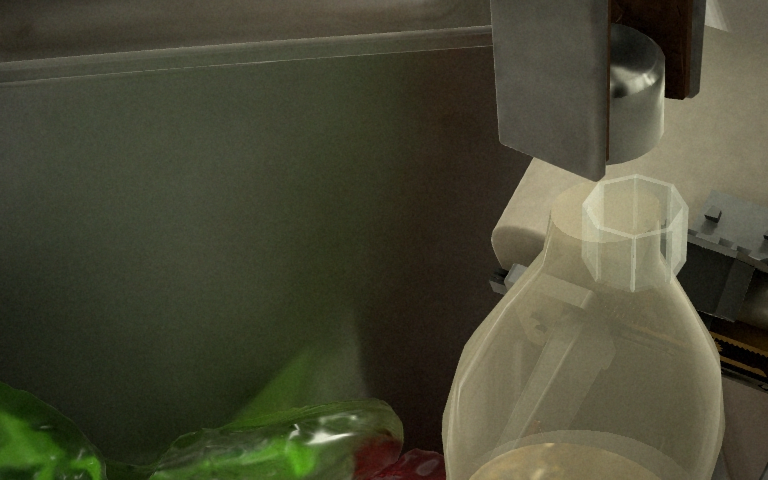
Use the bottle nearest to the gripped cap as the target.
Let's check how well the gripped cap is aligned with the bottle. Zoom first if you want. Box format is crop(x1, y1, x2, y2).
crop(470, 40, 740, 310)
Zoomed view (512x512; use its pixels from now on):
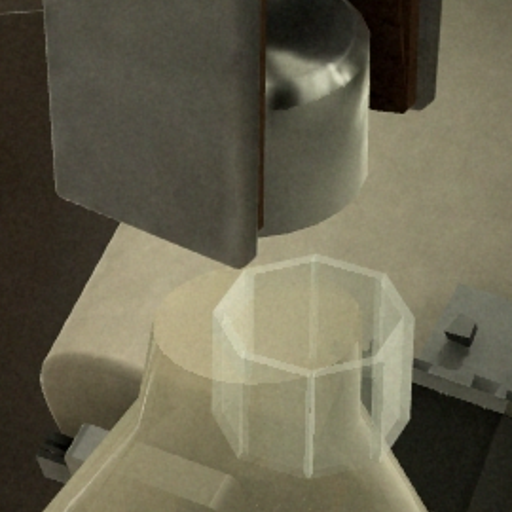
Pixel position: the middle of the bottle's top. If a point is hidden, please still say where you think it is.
(314, 313)
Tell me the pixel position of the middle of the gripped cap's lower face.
(243, 164)
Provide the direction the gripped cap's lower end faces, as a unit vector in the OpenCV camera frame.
[0.06, 0.78, 0.62]
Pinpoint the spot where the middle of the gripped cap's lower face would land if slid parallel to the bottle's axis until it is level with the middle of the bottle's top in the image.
(240, 310)
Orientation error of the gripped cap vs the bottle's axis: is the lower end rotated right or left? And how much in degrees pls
1° right
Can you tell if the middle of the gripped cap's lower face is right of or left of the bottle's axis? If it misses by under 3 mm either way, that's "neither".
left
